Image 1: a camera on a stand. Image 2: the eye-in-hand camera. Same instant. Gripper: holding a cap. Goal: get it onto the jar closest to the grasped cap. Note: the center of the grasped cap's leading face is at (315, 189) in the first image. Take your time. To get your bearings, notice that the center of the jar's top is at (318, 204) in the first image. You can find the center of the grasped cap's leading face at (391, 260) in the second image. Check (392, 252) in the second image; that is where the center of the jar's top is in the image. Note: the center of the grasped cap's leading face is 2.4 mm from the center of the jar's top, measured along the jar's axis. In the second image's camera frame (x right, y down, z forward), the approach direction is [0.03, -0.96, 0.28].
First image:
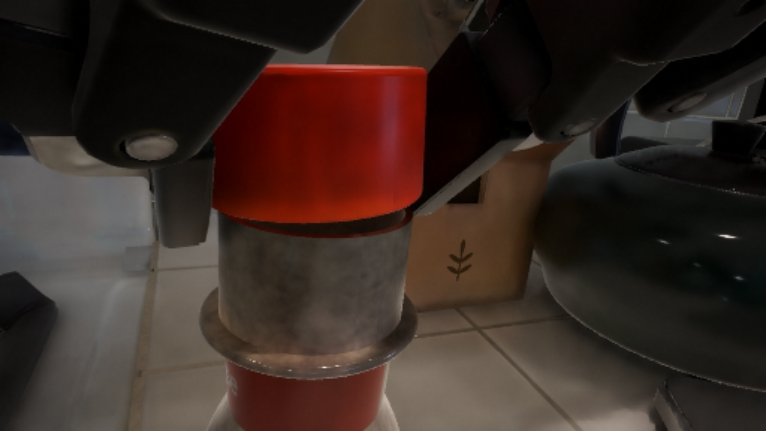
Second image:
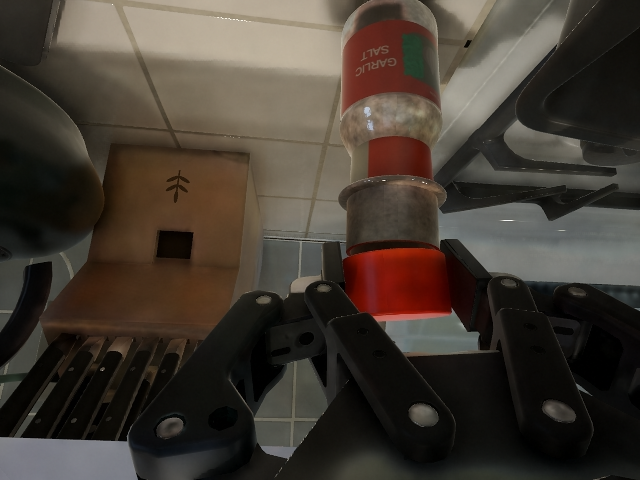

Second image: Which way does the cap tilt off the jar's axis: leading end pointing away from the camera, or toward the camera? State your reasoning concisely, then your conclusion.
If it were straight, the cap would be seen about 76° from end-on
It's seen about 79° from end-on
Its tail end leans 79 - 76 = 3° away from the camera, so its leading end points toward the camera
=> toward

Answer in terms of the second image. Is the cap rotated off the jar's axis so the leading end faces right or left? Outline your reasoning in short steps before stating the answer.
Leading end at (391, 260)
20 mm back along its center line: (395, 309)
If it were straight, that would be at (391, 309)
The difference has a component of 3.6 px right
At about 2.55 px/mm, that's 3.6 / 2.55 = 1.4 mm
Its tail end leans asin(1.4 / 20) = 4° that way, so its leading end points left
=> left

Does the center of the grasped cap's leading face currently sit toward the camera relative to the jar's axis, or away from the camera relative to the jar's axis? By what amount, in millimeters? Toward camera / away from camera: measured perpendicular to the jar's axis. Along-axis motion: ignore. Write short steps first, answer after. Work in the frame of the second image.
The second image: leading end at (391, 260), jar at (392, 252)
The first image: leading end at (315, 189), jar at (318, 204)
Let g be the gap along the axis, d the offset away from the second image's camera, and s the offset to the right in the second image
s ≈ -0.5 mm
In the second image it looks 2.9 mm out along the axis: 0.97 g + 0.25 d = 2.9
In the first image it looks -0.8 mm across the axis (right is positive): -0.52 d - 0.85 s = -0.8
Solving: g = 2.4 mm, d = 2.4 mm
=> away, 2.4 mm
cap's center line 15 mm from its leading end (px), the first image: (313, 112)
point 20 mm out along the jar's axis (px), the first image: (324, 100)
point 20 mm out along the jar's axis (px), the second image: (392, 302)
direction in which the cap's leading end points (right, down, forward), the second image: [-0.04, -0.97, 0.26]
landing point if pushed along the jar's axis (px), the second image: (390, 254)
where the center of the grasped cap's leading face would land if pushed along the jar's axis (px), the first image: (314, 200)

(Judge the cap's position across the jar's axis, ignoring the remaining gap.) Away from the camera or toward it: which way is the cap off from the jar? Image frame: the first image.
away

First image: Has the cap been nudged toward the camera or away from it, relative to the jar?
Away from it
